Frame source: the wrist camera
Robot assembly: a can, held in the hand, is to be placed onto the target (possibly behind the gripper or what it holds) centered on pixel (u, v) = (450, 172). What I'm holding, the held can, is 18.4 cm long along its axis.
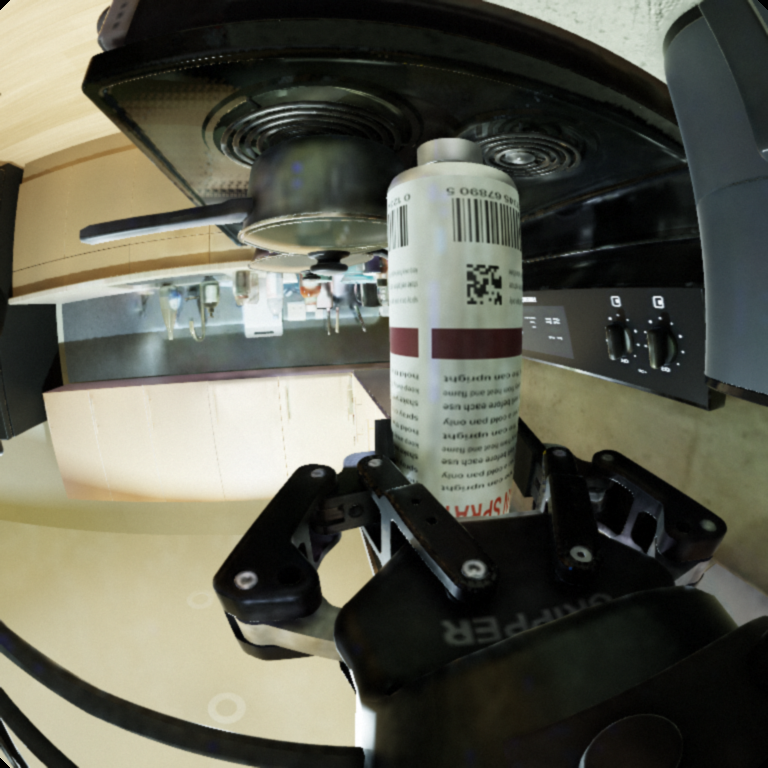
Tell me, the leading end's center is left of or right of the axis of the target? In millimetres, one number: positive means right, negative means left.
0.2
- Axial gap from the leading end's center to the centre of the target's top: 3.6 mm
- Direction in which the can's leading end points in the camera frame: [-0.02, -0.98, -0.19]
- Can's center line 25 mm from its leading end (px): (454, 242)

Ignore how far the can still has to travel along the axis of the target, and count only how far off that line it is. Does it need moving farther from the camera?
No.

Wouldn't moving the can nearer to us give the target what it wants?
Yes
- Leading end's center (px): (452, 184)
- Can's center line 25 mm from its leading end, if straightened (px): (454, 242)
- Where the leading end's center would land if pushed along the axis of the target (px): (451, 176)
